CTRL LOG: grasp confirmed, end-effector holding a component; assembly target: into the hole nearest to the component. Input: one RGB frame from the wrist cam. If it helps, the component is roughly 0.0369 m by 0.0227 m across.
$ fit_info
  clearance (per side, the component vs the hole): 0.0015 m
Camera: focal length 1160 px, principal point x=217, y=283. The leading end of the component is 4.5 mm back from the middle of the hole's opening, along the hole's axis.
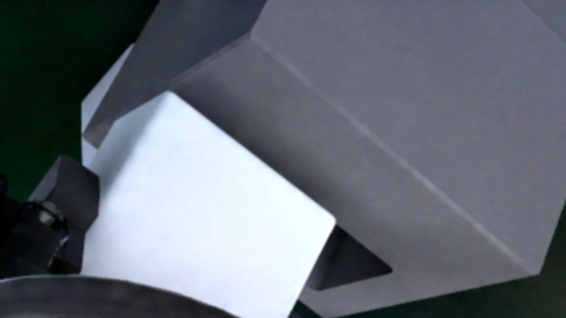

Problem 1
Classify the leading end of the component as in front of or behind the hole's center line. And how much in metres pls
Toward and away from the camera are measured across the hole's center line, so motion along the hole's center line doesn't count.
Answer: In front, 0.0189 m
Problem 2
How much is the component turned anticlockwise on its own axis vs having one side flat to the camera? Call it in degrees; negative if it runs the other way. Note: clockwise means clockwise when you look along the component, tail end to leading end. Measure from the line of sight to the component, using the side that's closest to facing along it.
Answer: -18
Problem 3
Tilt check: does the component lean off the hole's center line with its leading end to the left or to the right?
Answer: Right
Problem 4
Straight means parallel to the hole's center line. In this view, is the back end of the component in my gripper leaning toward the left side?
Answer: Yes
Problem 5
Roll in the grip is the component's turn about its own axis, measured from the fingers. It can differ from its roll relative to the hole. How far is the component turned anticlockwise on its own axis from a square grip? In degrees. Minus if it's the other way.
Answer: -4
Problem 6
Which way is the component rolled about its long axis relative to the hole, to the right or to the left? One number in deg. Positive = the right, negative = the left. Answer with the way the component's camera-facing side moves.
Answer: -2
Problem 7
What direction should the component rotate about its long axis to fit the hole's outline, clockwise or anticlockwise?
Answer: Clockwise
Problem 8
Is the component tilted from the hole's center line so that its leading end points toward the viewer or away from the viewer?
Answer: Toward
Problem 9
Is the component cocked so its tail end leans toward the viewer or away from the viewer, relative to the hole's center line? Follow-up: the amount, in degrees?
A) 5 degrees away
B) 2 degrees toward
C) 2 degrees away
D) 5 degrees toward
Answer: A
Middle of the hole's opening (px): x=278, y=224
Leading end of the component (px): x=225, y=167
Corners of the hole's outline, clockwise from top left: x=164, y=178, x=236, y=144, x=396, y=271, x=314, y=292
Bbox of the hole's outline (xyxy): [164, 144, 396, 292]
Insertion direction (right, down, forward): [0.40, -0.82, 0.40]
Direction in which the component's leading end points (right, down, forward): [0.45, -0.83, 0.33]
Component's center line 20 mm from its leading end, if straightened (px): x=177, y=262
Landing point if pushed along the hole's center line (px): x=236, y=147
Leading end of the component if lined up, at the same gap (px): x=269, y=243
